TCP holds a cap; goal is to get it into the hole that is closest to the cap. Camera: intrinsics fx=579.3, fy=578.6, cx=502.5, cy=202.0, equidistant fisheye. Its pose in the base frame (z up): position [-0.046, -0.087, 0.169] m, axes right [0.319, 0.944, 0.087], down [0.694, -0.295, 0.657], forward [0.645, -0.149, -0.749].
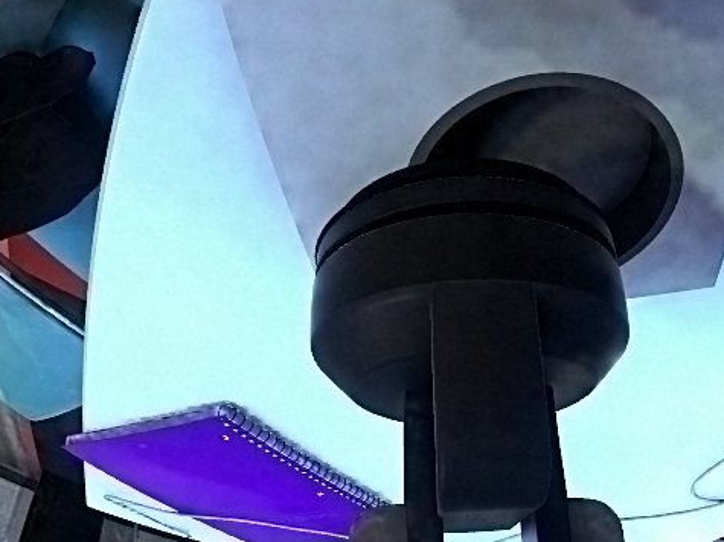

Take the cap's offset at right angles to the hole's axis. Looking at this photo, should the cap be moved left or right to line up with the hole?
It should be moved right.
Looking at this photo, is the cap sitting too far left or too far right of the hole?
It's sitting too far left.
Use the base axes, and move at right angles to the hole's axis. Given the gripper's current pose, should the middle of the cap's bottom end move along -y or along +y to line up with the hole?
+y
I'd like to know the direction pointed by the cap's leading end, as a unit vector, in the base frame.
[-0.18, 0.06, -0.98]
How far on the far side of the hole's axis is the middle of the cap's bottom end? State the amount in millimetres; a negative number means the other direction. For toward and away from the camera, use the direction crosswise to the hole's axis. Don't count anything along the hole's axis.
-10.0
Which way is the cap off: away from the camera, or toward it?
toward
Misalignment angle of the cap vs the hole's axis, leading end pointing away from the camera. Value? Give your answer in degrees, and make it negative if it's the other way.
-11
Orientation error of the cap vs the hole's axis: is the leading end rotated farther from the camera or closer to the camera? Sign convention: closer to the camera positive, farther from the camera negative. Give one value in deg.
11
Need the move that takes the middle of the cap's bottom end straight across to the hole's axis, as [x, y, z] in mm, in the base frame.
[15.2, 22.5, 0.0]
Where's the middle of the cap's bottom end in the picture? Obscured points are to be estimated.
(464, 245)
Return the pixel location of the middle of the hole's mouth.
(547, 198)
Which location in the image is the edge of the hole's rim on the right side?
(670, 181)
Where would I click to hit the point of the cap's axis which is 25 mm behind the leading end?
(470, 330)
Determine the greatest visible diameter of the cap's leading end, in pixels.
260
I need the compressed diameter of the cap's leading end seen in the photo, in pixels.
147
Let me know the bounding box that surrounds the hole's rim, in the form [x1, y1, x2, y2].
[417, 86, 670, 283]
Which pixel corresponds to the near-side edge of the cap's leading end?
(441, 159)
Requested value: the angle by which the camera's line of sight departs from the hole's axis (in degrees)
42
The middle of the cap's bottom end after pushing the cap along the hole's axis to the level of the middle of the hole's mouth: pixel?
(461, 185)
